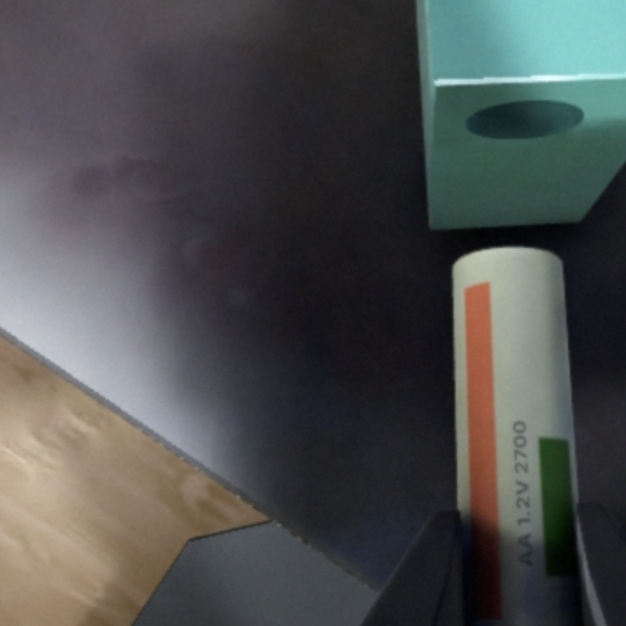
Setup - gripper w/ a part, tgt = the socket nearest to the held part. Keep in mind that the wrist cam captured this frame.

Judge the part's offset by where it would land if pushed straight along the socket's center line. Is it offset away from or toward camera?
Toward
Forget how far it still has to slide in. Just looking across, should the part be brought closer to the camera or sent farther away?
farther away
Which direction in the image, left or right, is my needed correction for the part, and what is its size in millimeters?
Right, 3.9 mm
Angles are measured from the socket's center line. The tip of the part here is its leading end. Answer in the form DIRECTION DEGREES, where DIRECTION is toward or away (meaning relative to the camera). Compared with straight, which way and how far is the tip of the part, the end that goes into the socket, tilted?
away 11.3
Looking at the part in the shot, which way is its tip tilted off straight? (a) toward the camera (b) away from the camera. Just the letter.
b
